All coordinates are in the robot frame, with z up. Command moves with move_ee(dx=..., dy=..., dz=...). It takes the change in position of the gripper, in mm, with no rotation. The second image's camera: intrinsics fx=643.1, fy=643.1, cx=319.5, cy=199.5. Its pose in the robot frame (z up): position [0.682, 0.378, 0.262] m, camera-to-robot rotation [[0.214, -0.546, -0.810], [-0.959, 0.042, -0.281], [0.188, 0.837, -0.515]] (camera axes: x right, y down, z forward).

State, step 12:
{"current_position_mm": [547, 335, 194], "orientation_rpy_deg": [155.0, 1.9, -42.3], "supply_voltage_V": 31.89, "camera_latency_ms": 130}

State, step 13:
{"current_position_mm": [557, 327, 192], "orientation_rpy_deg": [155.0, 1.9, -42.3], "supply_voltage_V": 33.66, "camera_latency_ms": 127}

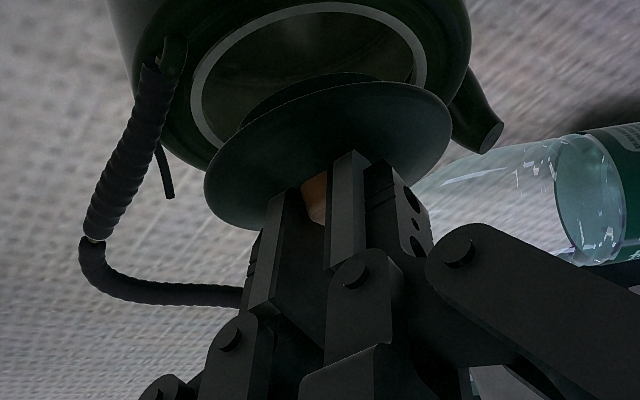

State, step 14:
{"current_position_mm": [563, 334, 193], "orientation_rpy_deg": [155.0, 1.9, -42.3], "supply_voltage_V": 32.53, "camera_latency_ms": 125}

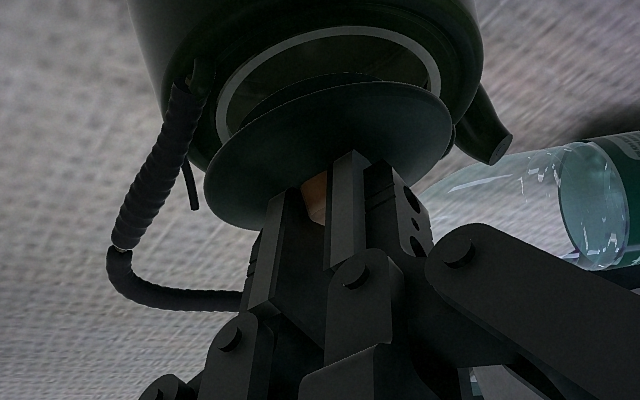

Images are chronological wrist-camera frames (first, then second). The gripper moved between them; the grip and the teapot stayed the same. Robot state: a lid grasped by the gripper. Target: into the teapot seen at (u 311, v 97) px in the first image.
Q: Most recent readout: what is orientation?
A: [155.0, 1.9, -42.3]
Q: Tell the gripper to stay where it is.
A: move_ee(dx=0, dy=0, dz=0)
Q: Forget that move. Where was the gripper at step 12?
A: [547, 335, 194]
